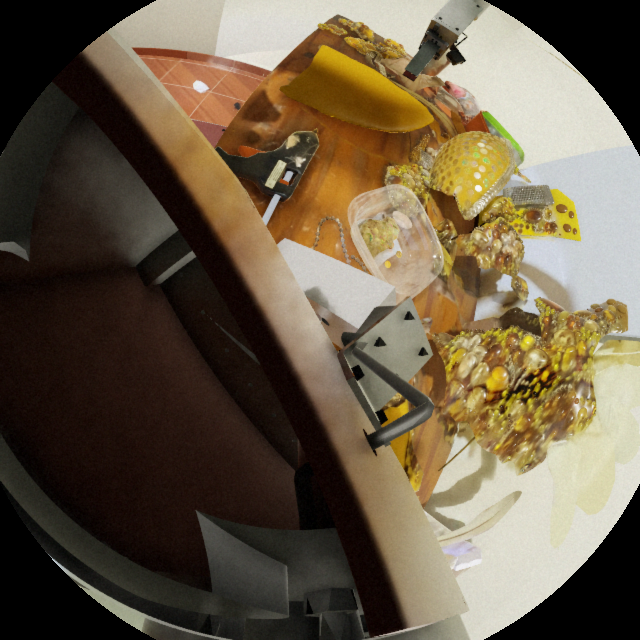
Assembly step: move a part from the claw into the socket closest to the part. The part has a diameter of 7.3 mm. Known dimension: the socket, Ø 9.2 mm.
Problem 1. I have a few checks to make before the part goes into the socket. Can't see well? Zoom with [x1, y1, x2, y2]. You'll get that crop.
[260, 280, 360, 380]
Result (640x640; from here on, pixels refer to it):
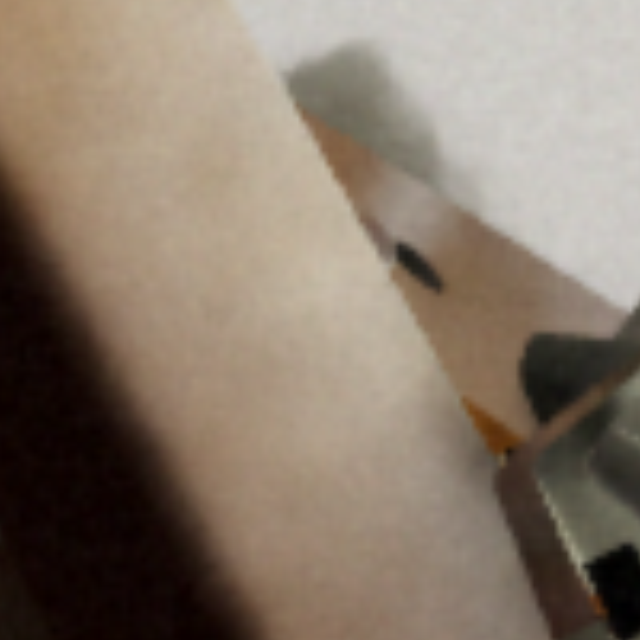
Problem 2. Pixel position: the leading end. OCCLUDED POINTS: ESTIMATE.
[376, 238]
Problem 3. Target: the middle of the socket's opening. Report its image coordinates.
[415, 264]
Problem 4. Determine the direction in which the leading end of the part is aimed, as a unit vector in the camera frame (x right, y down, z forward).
[0.71, -0.53, 0.46]
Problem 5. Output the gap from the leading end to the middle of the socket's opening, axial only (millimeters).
1 mm
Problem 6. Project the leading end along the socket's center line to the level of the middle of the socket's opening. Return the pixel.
[383, 230]
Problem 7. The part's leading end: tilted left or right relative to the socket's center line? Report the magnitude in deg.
right, 8°
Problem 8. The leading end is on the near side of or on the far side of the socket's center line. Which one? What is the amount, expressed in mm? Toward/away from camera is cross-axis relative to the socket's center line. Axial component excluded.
Hard to tell from this view: somewhere between 10 mm to the near side and 2 mm to the far side. I'd look again from closer, or from another side.
